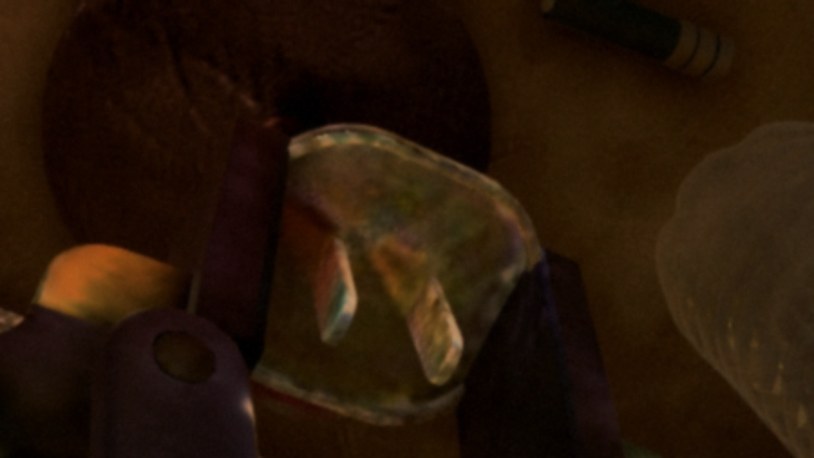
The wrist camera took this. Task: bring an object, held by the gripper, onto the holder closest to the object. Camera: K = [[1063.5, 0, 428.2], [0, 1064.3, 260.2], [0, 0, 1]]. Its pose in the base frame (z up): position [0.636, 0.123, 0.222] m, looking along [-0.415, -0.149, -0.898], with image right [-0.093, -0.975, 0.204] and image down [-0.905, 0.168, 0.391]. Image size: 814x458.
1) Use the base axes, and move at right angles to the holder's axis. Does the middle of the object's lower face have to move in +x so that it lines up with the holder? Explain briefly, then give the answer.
Move right ≈ -7.8 mm, along [0.15, -0.99, 0.00]
Move away from the camera ≈ 13.1 mm, along [-0.99, -0.15, 0.00]
x: -7.8 × 0.15 + 13.1 × -0.99 = -14.1 mm
So: No
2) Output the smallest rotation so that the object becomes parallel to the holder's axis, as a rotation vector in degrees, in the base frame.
[2, -1, 0]
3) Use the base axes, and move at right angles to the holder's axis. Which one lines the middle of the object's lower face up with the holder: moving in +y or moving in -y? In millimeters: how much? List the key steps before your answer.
Move right ≈ -7.8 mm, along [0.15, -0.99, 0.00]
Move away from the camera ≈ 13.1 mm, along [-0.99, -0.15, 0.00]
y: -7.8 × -0.99 + 13.1 × -0.15 = 5.8 mm
So: 5.8 mm +y
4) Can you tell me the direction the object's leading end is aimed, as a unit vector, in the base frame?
[-0.01, -0.04, -1.00]
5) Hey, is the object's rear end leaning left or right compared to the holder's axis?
Left
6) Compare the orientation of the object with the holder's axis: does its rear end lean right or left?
Left
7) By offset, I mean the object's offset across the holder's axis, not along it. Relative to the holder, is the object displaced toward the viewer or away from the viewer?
Toward the viewer
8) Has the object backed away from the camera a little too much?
No
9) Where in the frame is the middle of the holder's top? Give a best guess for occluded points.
(326, 328)
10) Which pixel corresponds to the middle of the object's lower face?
(374, 276)
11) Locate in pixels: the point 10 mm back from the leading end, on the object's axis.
(384, 312)
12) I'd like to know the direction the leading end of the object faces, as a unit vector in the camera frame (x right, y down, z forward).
[-0.17, -0.39, 0.91]
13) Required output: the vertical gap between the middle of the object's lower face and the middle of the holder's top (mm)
16.1
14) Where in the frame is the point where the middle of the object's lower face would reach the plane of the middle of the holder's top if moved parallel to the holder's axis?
(355, 228)
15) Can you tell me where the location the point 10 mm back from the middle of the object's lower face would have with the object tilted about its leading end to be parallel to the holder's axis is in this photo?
(388, 312)
